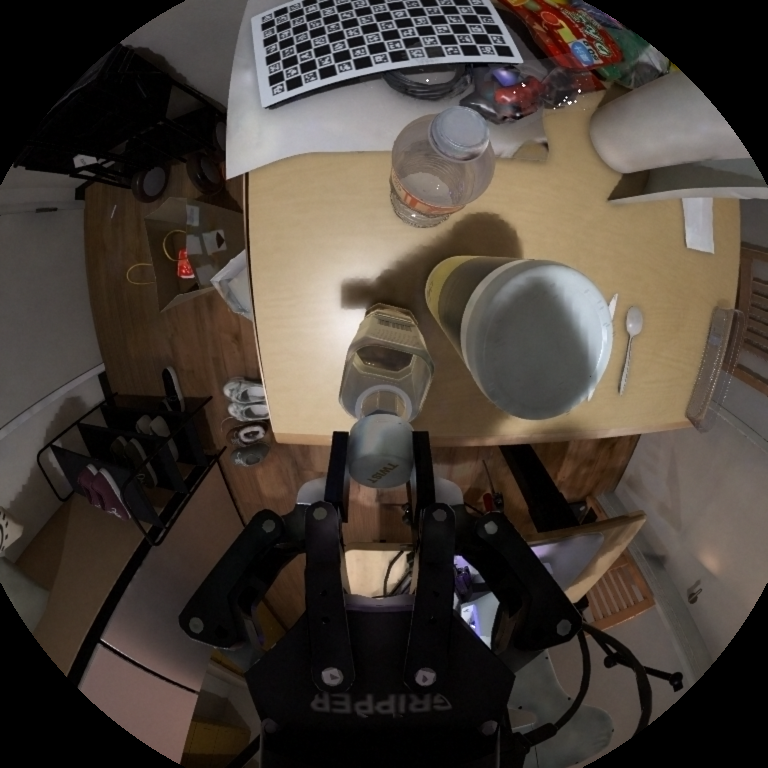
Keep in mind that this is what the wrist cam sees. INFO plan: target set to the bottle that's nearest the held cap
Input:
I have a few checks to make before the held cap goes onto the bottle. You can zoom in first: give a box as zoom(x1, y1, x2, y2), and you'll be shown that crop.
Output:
zoom(340, 390, 440, 490)
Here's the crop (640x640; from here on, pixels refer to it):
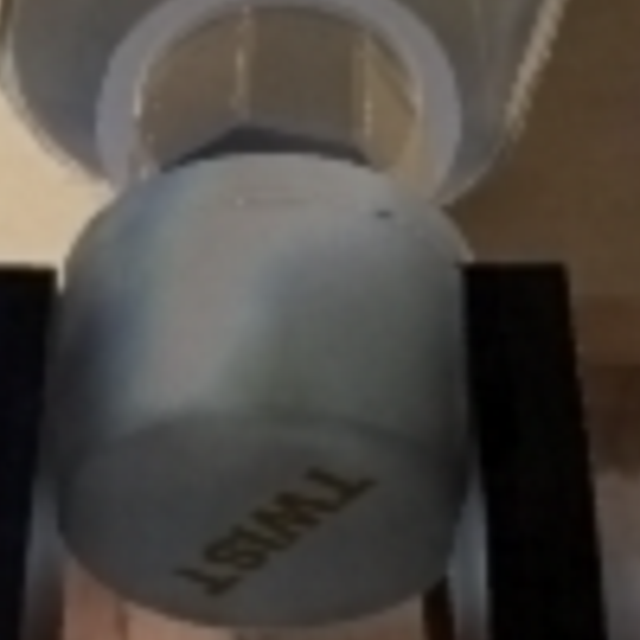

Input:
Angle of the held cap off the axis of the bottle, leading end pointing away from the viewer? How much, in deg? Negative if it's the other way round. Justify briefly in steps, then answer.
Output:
If it were straight, the held cap would be seen about 34° from end-on
It's seen about 50° from end-on
Its rear end leans 50 - 34 = 16° away from the viewer, so its leading end points toward the viewer
Answer: -16

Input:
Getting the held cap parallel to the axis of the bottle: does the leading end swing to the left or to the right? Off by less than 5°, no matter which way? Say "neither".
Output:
neither
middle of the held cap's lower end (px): (268, 296)
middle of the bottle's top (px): (271, 254)
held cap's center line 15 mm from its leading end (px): (265, 456)
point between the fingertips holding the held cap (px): (265, 340)
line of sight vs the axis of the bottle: 33°
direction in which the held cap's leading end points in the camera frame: [0.01, -0.64, 0.77]
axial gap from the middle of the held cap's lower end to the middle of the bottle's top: 6.3 mm
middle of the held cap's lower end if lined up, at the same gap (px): (269, 298)
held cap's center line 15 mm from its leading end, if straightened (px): (262, 416)
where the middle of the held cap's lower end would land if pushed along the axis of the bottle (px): (270, 252)
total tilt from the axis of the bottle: 16°
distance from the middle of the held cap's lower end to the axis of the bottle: 0.2 mm
